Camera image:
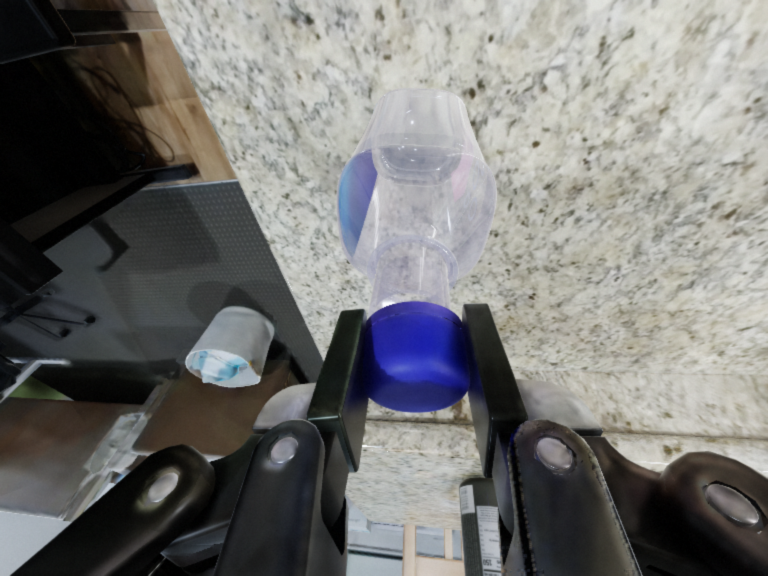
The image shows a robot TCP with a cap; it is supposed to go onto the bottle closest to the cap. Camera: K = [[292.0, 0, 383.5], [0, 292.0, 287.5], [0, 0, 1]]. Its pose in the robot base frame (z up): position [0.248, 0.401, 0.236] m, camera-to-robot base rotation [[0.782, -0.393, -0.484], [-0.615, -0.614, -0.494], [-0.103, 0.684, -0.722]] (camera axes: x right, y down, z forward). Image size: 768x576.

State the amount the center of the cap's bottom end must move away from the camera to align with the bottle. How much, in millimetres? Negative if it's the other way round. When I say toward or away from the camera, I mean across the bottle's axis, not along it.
-4.7
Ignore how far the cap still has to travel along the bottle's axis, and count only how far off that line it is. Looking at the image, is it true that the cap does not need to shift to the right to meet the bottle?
Yes
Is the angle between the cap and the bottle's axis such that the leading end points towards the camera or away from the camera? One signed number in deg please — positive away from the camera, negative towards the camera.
-4
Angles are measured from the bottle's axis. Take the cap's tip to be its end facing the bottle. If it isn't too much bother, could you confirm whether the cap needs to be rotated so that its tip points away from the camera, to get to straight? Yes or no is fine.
Yes
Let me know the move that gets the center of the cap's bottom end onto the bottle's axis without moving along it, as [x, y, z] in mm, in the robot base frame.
[1.7, 4.6, 0.0]
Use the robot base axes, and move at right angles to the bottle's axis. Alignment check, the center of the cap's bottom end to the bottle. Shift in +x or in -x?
+x
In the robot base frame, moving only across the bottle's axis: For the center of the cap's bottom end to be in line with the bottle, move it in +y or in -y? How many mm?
+y, 4.6 mm
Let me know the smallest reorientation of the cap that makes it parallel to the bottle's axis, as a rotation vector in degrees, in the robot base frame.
[-5, 0, 0]
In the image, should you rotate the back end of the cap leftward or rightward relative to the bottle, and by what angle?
Leftward, 4°
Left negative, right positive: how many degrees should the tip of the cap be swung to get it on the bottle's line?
4°
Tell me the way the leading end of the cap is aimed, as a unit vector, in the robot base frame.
[-0.01, 0.10, -1.00]
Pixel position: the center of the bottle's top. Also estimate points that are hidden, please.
[409, 318]
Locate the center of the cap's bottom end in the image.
[413, 332]
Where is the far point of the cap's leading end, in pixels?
[411, 356]
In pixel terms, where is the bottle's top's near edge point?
[410, 287]
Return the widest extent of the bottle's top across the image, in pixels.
83 px
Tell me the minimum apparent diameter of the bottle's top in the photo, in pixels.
54 px
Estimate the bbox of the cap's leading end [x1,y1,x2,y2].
[364, 300, 463, 356]
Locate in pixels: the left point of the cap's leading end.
[364, 331]
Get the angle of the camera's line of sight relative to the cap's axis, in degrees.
56°
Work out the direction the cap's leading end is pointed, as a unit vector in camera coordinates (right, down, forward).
[0.04, -0.74, 0.67]
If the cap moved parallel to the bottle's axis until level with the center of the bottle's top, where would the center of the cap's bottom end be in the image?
[413, 328]
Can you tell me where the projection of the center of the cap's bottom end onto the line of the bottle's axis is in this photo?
[409, 322]
